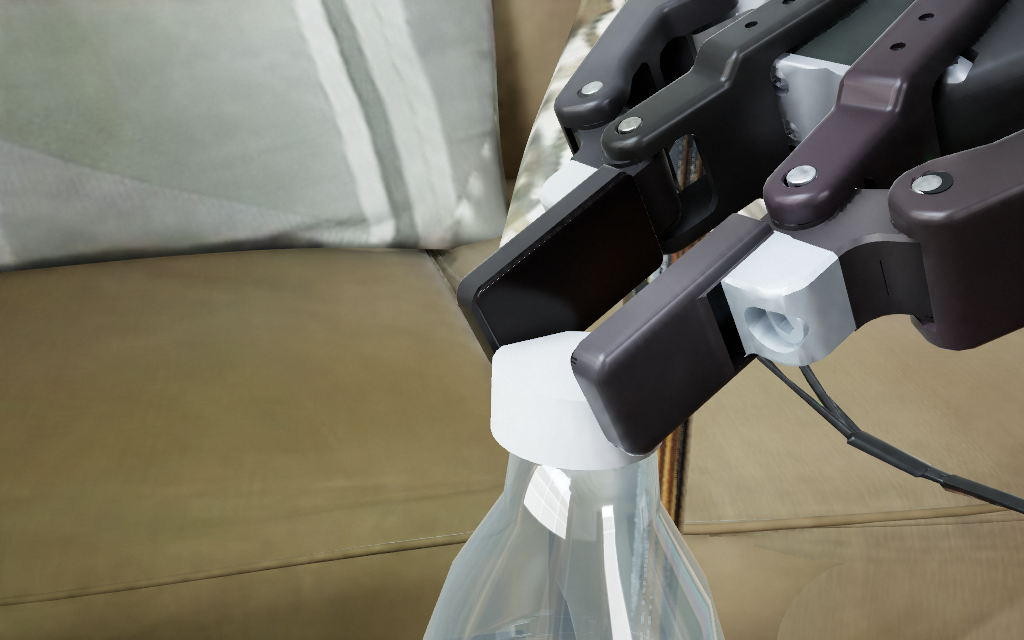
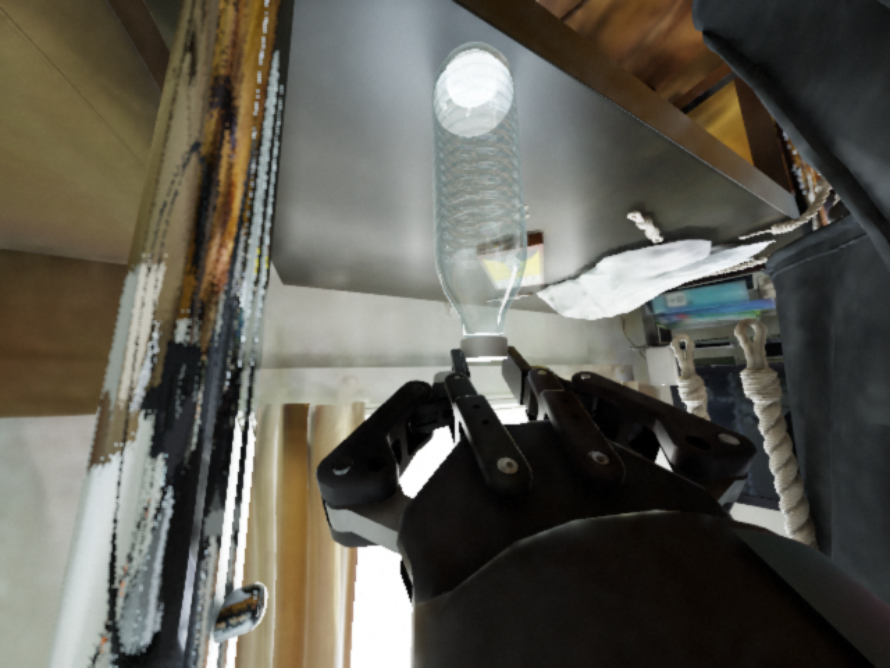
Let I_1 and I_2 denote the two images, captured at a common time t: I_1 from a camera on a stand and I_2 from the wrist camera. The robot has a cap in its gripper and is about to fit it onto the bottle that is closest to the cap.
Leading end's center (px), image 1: [576, 427]
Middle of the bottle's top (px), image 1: [584, 440]
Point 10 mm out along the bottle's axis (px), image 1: [586, 387]
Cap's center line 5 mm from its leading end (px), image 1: [578, 401]
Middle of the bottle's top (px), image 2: [483, 335]
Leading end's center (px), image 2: [483, 340]
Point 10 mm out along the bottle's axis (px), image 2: [484, 351]
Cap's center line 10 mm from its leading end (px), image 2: [484, 356]
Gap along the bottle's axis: 2.8 mm
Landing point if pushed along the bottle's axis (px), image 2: [483, 335]
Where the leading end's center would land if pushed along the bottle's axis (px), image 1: [576, 442]
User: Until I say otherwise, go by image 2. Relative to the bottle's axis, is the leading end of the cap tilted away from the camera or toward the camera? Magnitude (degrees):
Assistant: Away, 1 degree
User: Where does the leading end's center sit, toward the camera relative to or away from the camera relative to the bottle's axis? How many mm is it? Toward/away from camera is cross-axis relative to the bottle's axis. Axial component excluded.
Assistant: Away, 1.7 mm
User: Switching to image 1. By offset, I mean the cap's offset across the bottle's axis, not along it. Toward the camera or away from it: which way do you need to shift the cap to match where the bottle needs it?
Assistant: Away
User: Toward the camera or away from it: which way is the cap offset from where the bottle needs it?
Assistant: Toward
